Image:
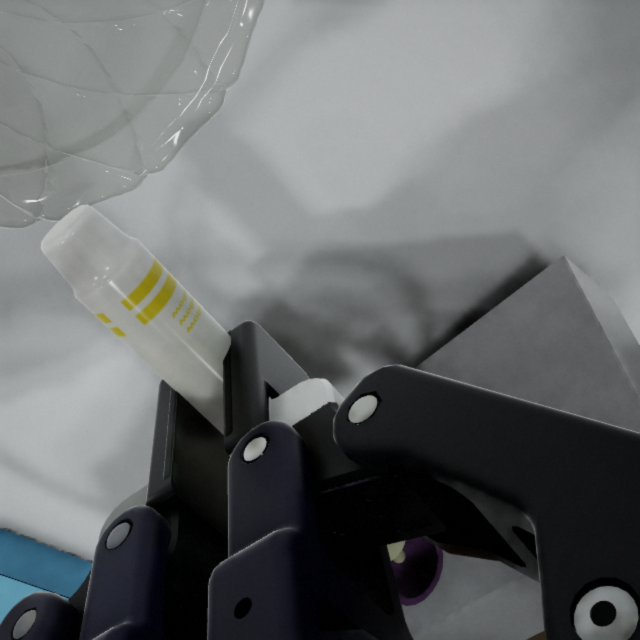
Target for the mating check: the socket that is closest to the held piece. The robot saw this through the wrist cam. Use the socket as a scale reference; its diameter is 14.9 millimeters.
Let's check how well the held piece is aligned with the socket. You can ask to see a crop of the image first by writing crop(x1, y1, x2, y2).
crop(320, 500, 460, 640)
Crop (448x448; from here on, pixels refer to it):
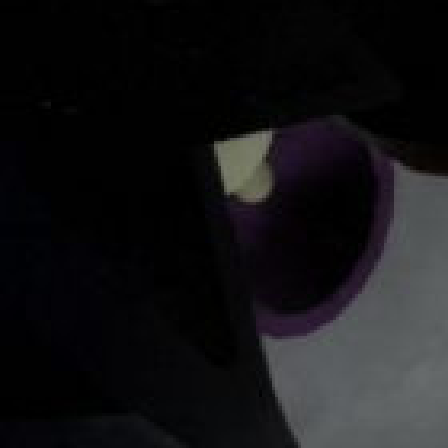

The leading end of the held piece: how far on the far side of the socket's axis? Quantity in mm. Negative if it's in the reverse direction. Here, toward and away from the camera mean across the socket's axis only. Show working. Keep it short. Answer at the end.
Leading end at (263, 190), socket at (300, 212)
Gap along the axis ≈ 1.3 mm
Pushed straight in, it lands at (275, 196)
Its miss has a component of 29.4 px farther from the camera
Scale that way ≈ 9.38 px/mm
Offset = 29.4 / 9.38 = 3.1 mm
So: +3.1

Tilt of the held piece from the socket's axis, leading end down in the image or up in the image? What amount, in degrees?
14° down

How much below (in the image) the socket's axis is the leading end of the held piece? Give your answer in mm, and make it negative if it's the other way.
-0.3

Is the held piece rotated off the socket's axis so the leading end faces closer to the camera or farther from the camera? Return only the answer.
farther

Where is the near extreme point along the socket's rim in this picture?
(367, 244)

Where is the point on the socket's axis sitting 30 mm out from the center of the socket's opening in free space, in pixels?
(5, 76)

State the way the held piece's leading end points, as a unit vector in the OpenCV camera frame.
[0.57, 0.66, 0.48]

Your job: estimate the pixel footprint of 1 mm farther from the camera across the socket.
9.5
